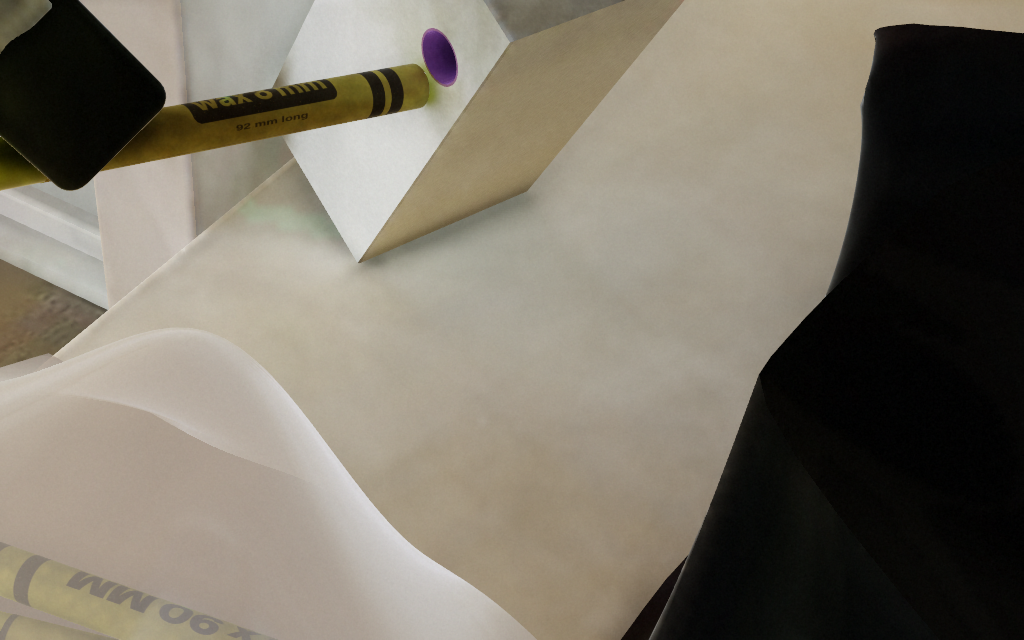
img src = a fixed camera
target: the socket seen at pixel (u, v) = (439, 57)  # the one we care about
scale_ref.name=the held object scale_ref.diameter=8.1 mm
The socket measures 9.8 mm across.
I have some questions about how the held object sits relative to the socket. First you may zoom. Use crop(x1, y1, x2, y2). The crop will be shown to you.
crop(280, 0, 480, 200)
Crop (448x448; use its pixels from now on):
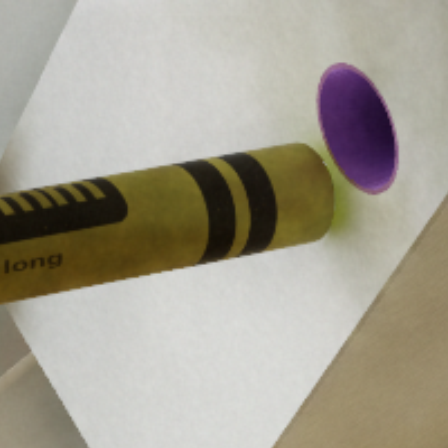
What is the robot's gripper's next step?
Tilt the held object's tail end 8° down in the image and 6° farther from the camera, pivoting on its leading end. Move the held object 3 mm up in the image and 9 mm closer to the camera. Then slide it straight in.
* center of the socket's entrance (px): (357, 129)
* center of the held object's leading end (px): (306, 192)
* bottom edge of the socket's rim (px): (379, 188)
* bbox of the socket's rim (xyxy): [320, 68, 395, 189]
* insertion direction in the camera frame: [0.78, -0.37, 0.51]
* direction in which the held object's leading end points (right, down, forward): [0.75, -0.23, 0.61]
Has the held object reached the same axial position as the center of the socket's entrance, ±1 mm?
yes
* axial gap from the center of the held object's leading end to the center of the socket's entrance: 1 mm
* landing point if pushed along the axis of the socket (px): (315, 188)
